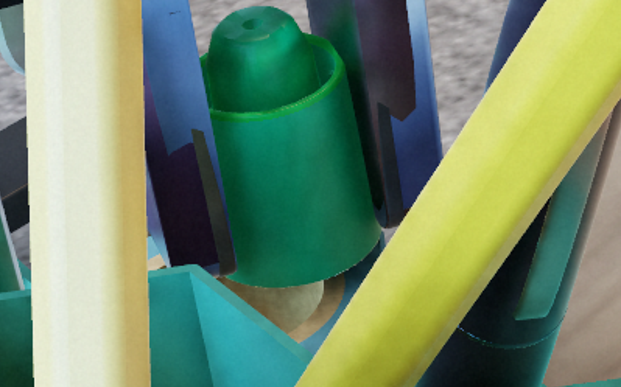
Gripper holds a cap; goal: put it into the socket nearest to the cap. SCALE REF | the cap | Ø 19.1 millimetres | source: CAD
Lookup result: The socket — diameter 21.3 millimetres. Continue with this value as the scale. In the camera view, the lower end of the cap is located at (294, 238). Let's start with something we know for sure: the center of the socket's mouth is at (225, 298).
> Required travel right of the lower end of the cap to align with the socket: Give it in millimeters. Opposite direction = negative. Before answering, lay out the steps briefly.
Lower end at (294, 238), socket at (225, 298)
Gap along the axis ≈ 3.0 mm
Pushed straight in, it lands at (298, 260)
Its miss has a component of 79.3 px right
Scale that way ≈ 9.31 px/mm
Offset = 79.3 / 9.31 = 8.5 mm
=> -8.5
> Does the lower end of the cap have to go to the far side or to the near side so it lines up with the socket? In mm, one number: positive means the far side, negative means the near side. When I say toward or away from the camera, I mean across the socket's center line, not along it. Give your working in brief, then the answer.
Lower end at (294, 238), socket at (225, 298)
Gap along the axis ≈ 3.0 mm
Pushed straight in, it lands at (298, 260)
Its miss has a component of 22.5 px to the far side
Scale that way ≈ 5.08 px/mm
Offset = 22.5 / 5.08 = 4.4 mm
=> -4.4
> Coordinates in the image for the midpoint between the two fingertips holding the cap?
(286, 208)
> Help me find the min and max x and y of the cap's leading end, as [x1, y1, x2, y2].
[206, 189, 382, 289]
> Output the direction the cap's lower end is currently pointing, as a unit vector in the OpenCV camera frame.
[0.20, 0.82, 0.53]
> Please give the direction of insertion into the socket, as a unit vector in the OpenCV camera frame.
[0.20, 0.83, 0.52]
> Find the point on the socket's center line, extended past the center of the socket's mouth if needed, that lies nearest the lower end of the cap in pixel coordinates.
(220, 275)
